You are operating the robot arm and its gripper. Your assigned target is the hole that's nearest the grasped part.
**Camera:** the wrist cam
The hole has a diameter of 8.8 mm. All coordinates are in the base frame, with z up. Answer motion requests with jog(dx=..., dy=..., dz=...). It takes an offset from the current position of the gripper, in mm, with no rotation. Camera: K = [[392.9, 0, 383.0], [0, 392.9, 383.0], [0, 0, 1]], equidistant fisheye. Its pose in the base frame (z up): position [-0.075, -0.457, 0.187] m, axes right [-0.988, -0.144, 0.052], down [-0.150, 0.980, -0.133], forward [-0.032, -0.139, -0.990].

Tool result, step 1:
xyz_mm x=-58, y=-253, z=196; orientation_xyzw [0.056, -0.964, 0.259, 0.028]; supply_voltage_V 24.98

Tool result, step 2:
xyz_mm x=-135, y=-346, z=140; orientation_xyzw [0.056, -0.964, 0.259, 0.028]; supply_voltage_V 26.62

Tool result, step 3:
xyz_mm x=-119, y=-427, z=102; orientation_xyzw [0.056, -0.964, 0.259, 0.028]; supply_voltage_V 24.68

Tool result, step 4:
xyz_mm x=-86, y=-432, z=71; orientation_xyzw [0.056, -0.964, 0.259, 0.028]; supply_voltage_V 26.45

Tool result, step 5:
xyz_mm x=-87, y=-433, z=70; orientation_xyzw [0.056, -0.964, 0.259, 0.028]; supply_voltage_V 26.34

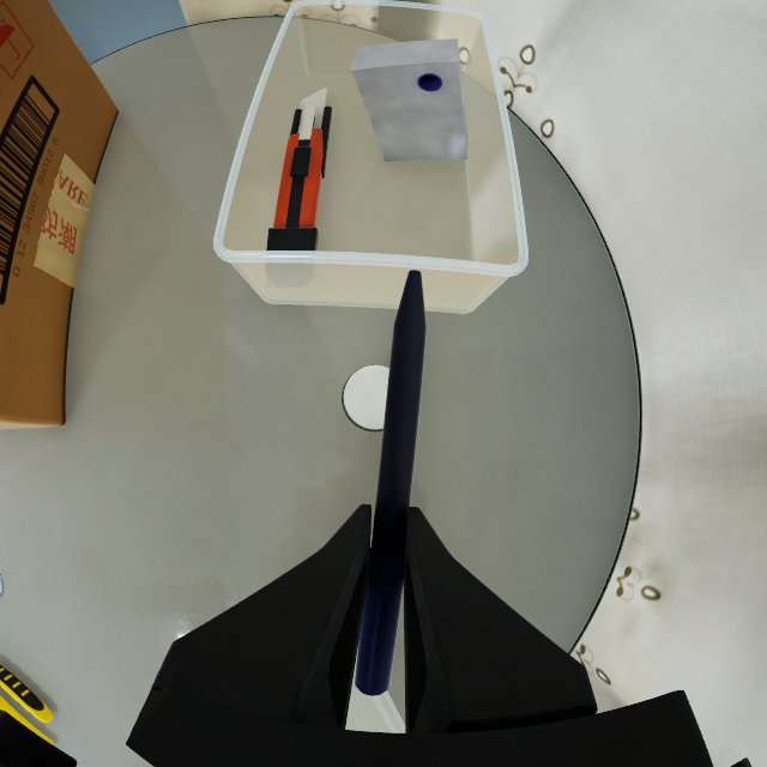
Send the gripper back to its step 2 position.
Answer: jog(dx=-48, dy=87, dz=70)

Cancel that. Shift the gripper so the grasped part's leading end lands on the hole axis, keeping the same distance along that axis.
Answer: jog(dx=0, dy=0, dz=4)

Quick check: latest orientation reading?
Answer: [0.056, -0.964, 0.259, 0.028]
